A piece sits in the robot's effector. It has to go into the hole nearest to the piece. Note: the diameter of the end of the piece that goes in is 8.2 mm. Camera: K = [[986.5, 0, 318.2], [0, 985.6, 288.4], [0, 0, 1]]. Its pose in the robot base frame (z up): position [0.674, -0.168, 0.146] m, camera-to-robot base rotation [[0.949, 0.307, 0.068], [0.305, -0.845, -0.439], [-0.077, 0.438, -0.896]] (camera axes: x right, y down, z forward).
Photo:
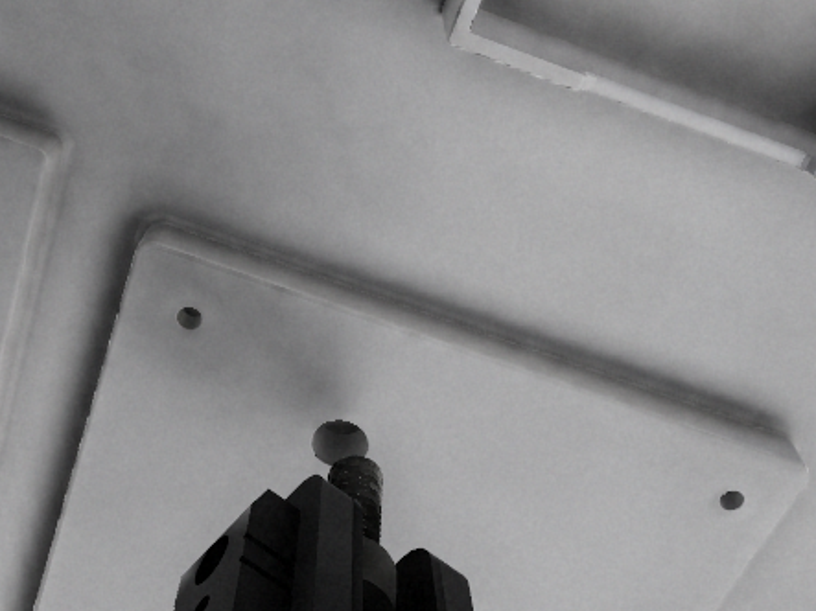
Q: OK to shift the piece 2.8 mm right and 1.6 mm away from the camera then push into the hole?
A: Not yet. That move goes the wrong way. Move the piece 2.8 mm left and 1.6 mm away from the camera. Then push it straight in.
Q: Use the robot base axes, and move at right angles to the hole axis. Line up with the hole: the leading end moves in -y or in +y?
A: -y
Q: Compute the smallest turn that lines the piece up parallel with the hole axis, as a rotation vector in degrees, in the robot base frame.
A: [0, 0, 0]
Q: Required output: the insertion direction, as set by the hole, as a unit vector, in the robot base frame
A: [0.00, 0.00, -1.00]
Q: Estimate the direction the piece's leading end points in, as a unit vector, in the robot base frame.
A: [0.01, 0.00, -1.00]
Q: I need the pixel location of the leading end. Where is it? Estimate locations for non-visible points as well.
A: (355, 476)
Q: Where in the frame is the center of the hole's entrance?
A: (339, 444)
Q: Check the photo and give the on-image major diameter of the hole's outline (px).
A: 56 px
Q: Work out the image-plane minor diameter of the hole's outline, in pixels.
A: 46 px
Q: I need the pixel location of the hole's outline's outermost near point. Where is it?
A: (341, 421)
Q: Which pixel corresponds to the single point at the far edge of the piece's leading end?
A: (353, 499)
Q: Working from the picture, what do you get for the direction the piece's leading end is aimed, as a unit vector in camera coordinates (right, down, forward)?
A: [0.08, -0.44, 0.90]
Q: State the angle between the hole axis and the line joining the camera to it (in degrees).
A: 35°
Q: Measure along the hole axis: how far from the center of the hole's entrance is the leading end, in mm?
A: 10.2 mm
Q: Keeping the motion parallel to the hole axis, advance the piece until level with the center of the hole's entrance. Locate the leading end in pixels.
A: (358, 438)
